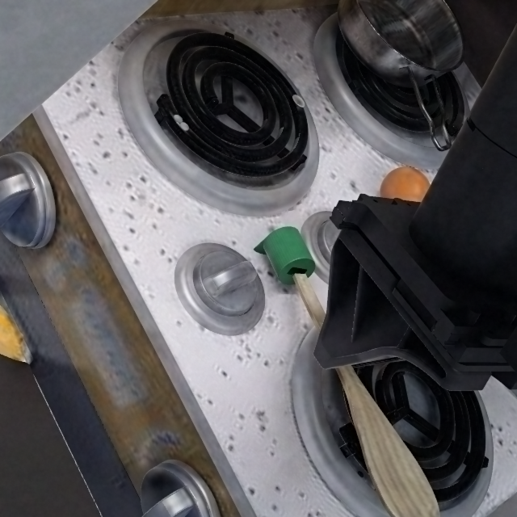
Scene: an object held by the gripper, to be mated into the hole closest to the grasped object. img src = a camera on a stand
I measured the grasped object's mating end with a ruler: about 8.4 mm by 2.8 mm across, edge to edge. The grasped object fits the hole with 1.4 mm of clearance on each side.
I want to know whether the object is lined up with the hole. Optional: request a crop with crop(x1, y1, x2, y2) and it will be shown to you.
crop(260, 240, 360, 340)
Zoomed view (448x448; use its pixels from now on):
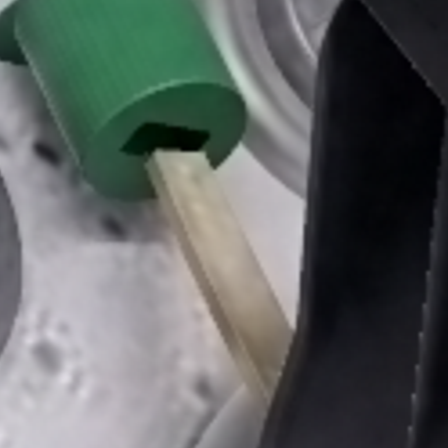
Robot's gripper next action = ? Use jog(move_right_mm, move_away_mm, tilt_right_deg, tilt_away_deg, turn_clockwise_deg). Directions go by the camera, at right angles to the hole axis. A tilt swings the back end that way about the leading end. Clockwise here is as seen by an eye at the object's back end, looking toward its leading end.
jog(-0.1, 0.2, 0, 0, 8)
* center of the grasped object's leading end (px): (175, 158)
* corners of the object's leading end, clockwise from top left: (154, 149), (206, 152), (196, 167), (144, 165)
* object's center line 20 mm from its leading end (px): (236, 284)
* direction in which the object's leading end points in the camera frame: [-0.33, -0.73, 0.60]
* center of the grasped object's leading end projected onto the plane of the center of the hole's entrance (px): (166, 140)
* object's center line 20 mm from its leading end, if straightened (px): (237, 283)
